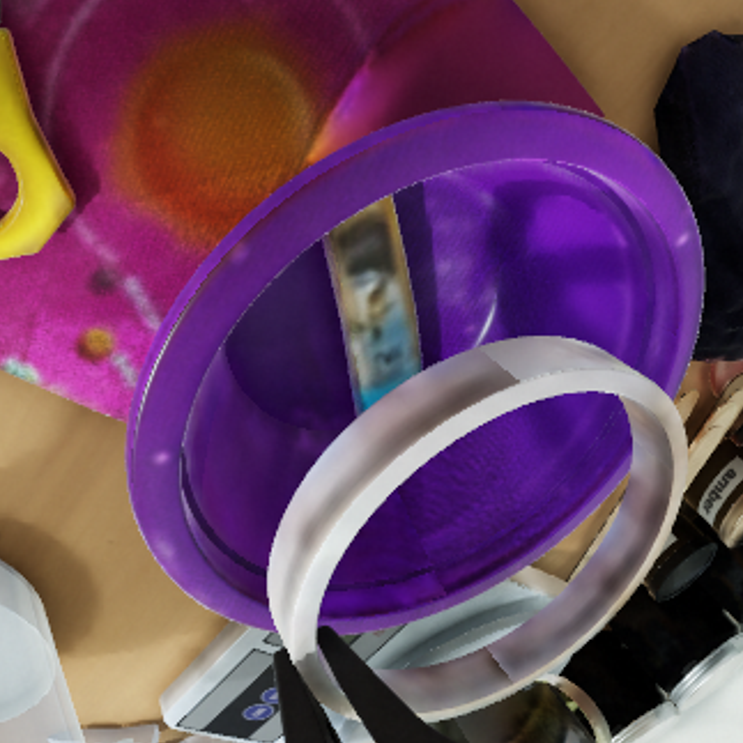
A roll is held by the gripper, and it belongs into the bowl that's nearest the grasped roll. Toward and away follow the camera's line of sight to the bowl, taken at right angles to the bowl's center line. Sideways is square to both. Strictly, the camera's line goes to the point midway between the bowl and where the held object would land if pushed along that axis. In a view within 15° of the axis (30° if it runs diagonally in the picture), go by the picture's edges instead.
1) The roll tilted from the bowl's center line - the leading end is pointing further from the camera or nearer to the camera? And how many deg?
further, 7°
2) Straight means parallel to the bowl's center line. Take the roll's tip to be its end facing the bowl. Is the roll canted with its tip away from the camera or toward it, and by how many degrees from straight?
Tip away from the camera, 7°
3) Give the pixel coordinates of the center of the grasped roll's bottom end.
[482, 535]
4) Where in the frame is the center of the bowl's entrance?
[468, 436]
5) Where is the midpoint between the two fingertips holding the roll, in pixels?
[307, 651]
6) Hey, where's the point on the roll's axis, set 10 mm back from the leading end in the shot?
[507, 564]
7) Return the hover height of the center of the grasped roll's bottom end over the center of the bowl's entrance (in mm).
25.3 mm
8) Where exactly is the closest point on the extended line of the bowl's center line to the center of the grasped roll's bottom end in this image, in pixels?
[524, 507]
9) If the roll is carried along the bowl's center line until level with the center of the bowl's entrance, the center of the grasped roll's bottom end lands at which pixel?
[429, 461]
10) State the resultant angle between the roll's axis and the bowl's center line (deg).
8°
